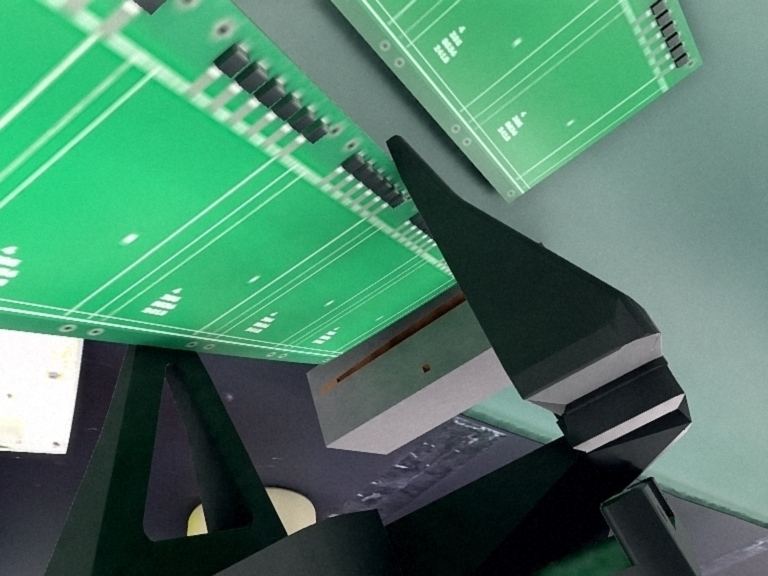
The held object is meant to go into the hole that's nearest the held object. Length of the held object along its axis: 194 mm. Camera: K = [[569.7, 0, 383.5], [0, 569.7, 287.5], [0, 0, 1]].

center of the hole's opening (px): [411, 330]
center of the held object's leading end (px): [404, 313]
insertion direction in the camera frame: [0.57, 0.29, 0.77]
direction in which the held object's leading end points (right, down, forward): [0.40, 0.18, 0.90]
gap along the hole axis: 6 mm
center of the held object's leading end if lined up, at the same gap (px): [403, 327]
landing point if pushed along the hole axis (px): [411, 317]
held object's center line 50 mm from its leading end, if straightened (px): [320, 274]
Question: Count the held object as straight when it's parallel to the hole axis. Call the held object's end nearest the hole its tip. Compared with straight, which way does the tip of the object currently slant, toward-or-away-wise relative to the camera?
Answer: Away from the camera
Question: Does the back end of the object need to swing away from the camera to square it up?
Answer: Yes
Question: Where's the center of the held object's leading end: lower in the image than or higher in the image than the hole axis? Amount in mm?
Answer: higher, 5 mm
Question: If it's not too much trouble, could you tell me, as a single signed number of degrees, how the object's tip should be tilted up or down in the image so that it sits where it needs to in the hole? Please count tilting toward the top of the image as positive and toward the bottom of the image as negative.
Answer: -2.2°
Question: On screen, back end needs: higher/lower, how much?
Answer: Higher, 2.2°
